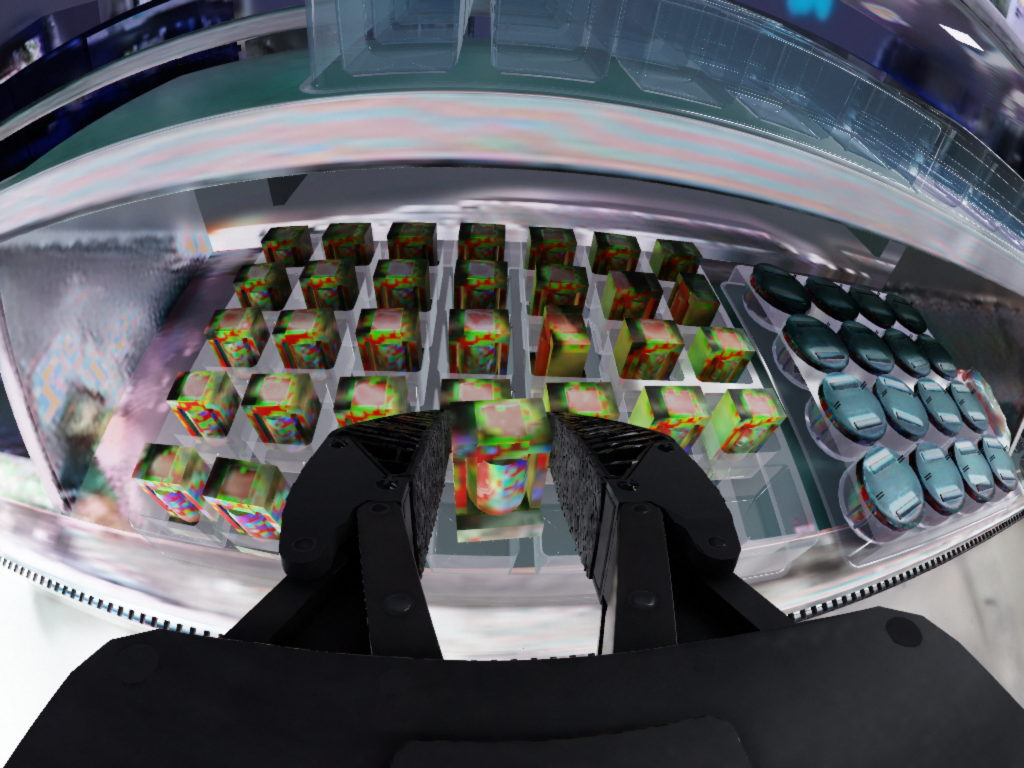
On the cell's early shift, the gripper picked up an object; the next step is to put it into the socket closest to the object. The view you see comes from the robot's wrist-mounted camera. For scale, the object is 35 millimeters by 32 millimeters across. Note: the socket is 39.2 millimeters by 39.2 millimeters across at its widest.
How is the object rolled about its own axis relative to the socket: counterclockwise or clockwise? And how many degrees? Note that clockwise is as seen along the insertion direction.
counterclockwise, 6°

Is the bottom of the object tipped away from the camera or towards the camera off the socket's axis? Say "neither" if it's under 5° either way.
towards

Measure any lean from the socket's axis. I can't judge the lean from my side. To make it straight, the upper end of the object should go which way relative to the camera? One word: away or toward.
toward

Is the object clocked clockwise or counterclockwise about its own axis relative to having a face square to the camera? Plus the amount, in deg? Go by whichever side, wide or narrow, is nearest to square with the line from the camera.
counterclockwise, 9°

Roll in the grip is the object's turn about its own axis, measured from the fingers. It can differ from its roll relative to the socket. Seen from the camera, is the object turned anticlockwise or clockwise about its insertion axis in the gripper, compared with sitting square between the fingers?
Anticlockwise

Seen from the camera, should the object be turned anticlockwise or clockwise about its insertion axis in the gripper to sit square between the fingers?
Clockwise
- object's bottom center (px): (494, 509)
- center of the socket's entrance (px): (471, 510)
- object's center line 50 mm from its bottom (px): (499, 424)
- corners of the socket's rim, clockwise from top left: (427, 467), (518, 470), (521, 556), (419, 553)
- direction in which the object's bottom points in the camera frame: [-0.06, 0.76, 0.64]
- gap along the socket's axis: 4 mm
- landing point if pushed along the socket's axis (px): (493, 512)
